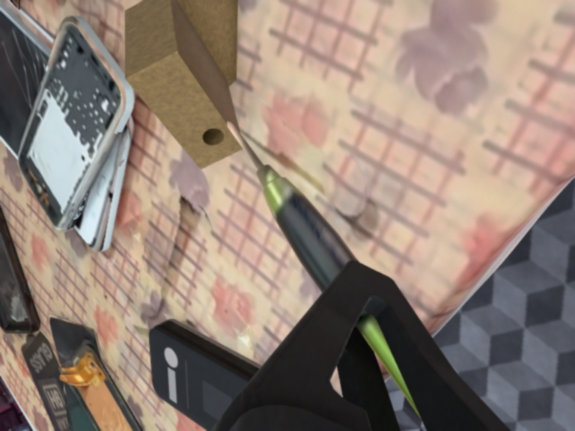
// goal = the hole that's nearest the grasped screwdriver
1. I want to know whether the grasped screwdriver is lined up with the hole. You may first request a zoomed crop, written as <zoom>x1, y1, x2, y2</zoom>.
<zoom>170, 70, 280, 180</zoom>
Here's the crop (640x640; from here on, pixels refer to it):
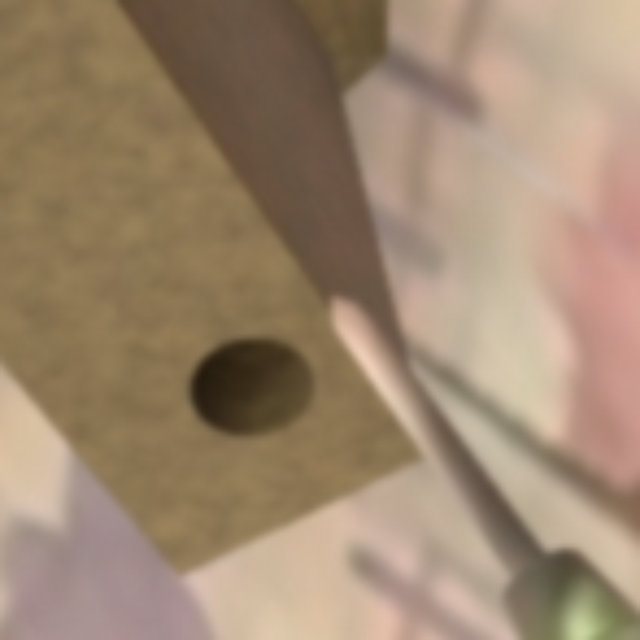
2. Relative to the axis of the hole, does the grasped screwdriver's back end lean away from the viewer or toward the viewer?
away
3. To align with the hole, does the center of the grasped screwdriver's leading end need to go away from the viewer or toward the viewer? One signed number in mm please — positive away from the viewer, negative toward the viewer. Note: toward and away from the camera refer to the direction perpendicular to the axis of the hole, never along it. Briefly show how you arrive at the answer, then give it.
Leading end at (335, 297), hole at (252, 388)
Gap along the axis ≈ 2.0 mm
Pushed straight in, it lands at (330, 278)
Its miss has a component of 93.4 px toward the viewer
Scale that way ≈ 12.56 px/mm
Offset = 93.4 / 12.56 = 7.4 mm
Answer: 7.4
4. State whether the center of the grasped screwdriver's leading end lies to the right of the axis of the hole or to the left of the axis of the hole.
right
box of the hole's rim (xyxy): [190, 338, 314, 436]
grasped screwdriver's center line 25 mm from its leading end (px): (528, 565)
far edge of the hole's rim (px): (263, 435)
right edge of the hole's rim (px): (313, 376)
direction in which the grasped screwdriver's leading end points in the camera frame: [-0.51, -0.72, 0.47]
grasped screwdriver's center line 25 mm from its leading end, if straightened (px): (396, 564)
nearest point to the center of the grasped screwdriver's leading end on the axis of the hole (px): (256, 407)
